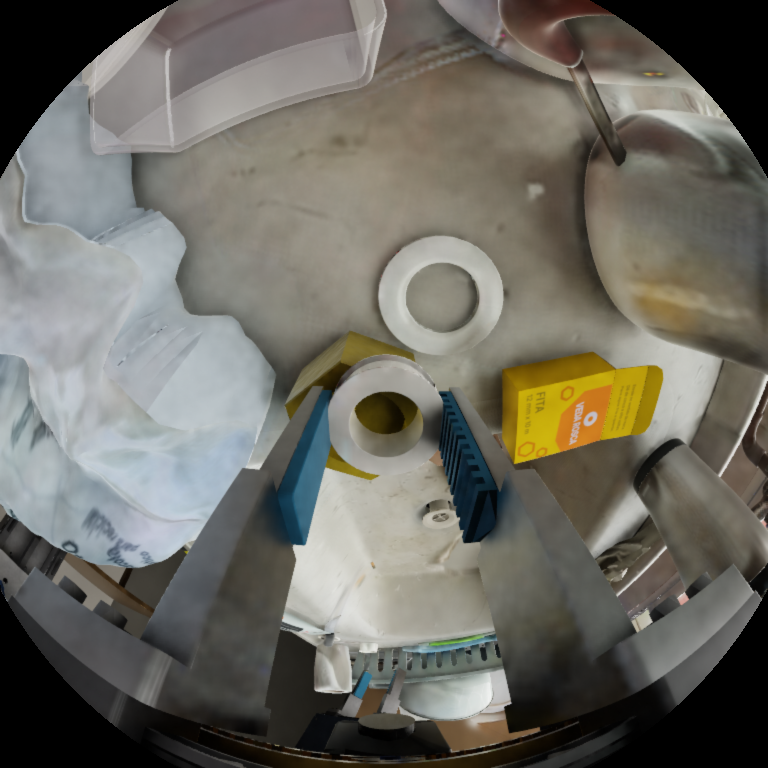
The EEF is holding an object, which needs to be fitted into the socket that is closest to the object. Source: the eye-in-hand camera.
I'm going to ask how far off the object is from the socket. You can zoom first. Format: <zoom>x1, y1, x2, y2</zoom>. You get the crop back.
<zoom>230, 240, 540, 550</zoom>
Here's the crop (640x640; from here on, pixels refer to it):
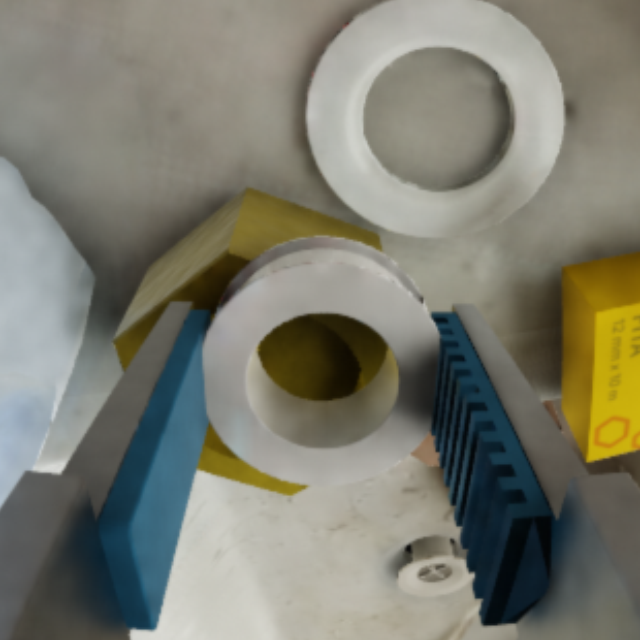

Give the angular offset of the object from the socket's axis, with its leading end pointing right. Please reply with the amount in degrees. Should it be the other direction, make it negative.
1

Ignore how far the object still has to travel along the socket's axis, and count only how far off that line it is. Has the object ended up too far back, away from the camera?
No

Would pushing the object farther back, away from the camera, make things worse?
No

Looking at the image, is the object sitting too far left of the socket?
No

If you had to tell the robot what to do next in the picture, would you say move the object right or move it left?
I'd say move it left.

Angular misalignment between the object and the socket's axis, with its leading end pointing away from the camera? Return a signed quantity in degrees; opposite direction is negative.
11

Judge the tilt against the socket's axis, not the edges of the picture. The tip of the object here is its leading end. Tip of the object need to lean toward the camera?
Yes
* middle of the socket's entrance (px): (263, 392)
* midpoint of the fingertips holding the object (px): (322, 354)
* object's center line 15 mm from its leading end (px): (322, 383)
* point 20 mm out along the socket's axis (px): (254, 469)
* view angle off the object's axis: 23°
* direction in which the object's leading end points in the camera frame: [0.00, -0.33, 0.95]
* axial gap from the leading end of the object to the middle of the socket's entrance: 4.0 mm
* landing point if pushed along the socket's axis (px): (322, 329)
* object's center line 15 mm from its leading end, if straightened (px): (322, 399)
